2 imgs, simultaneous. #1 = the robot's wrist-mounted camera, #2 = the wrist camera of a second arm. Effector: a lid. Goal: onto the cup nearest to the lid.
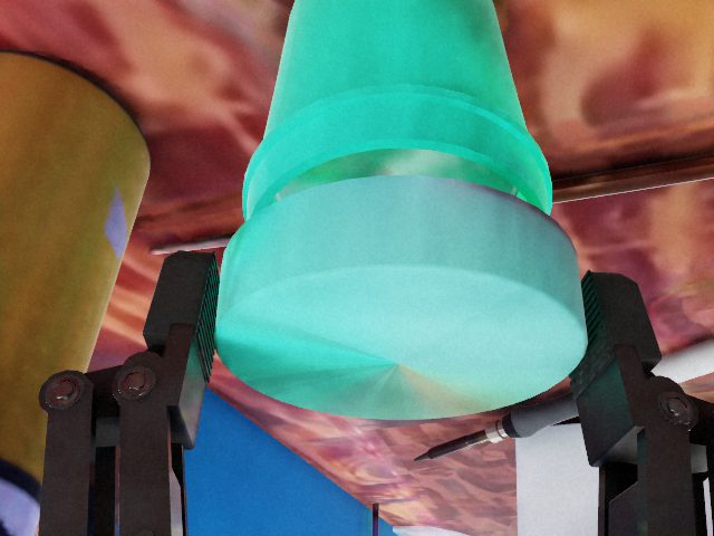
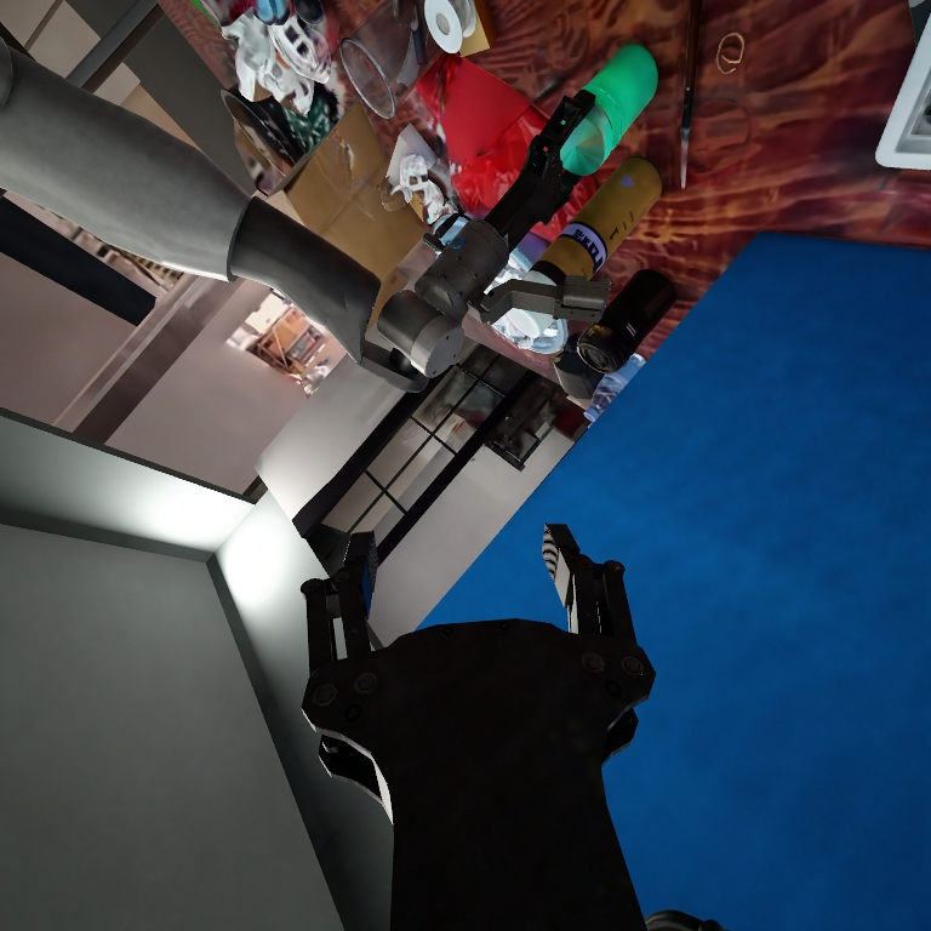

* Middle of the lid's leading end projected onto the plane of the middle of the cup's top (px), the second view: (589, 128)
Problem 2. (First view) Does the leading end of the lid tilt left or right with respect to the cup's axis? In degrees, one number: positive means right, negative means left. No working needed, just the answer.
1
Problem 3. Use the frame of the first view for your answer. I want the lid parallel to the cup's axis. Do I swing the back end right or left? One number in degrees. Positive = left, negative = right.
-1
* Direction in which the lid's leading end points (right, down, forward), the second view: [0.57, -0.82, 0.04]
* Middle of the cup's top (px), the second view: (590, 128)
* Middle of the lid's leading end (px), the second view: (583, 134)
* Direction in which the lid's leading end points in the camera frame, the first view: [0.03, -0.85, 0.53]
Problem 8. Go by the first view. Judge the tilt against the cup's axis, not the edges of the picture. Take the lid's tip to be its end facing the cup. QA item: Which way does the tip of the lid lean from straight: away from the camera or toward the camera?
The tip leans 6° toward the camera.
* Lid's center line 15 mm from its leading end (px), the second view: (575, 146)
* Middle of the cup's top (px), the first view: (395, 252)
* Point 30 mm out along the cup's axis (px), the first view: (398, 389)
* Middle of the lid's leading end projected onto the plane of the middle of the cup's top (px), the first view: (396, 250)
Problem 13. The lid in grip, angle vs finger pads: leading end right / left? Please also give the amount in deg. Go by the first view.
0°
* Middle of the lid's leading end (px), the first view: (397, 288)
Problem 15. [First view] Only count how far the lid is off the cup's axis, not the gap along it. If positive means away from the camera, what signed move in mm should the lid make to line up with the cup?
+0.6 mm
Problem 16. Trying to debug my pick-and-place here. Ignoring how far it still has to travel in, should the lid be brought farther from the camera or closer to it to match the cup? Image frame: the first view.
Farther
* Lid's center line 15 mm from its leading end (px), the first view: (397, 361)
